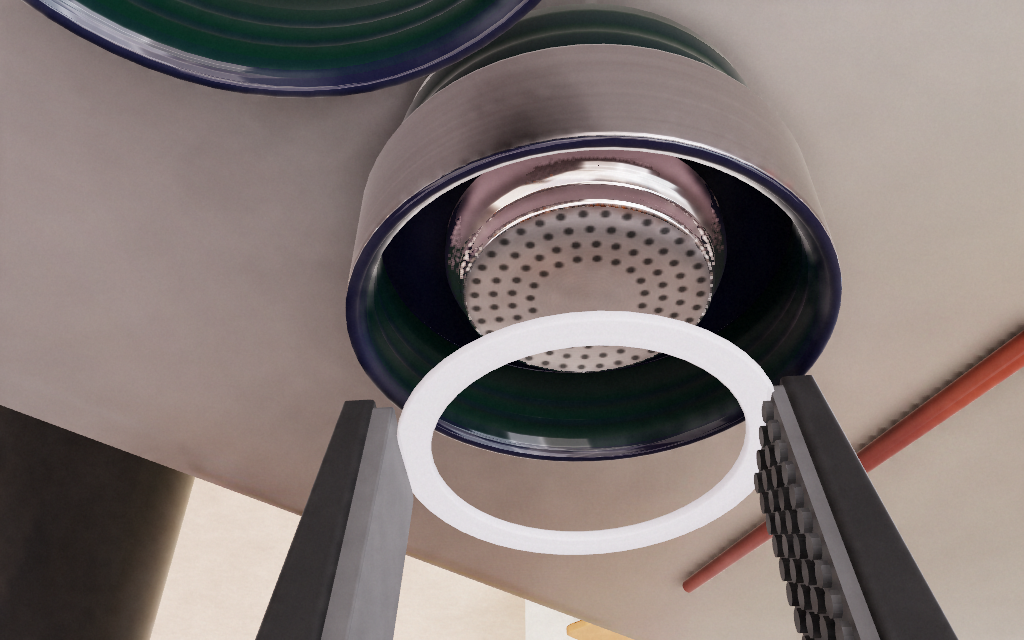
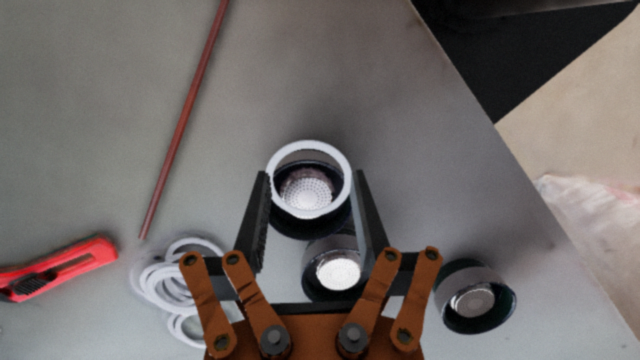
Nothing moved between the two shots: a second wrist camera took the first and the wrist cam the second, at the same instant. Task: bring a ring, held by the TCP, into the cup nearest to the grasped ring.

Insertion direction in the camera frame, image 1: [0.00, -0.76, 0.65]

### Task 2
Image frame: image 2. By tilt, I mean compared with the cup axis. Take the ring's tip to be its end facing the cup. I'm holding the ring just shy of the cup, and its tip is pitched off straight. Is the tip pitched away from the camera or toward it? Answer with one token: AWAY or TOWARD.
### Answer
TOWARD

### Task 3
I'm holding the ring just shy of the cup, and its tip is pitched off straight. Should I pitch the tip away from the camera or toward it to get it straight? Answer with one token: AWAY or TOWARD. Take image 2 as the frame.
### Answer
AWAY
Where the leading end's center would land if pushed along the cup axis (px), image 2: (308,177)
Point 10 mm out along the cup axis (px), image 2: (307,210)
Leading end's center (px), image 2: (308,180)
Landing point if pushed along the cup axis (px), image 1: (585,419)
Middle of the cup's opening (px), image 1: (589,335)

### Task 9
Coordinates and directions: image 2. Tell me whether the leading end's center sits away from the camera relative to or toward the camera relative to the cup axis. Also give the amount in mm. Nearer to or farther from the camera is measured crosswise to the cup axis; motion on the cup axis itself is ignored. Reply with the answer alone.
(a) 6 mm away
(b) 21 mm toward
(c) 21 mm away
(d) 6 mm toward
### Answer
b

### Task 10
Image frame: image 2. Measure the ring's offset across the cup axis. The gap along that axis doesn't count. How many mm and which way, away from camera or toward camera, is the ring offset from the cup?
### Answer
21 mm toward the camera.

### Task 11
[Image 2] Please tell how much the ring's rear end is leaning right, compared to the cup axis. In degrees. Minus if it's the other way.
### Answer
-1.5
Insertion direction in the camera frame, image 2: [-0.04, -0.43, 0.90]
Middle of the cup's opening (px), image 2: (307,203)
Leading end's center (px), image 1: (587,445)

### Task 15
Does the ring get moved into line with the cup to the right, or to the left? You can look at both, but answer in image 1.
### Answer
right

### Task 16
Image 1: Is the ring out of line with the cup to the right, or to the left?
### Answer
left
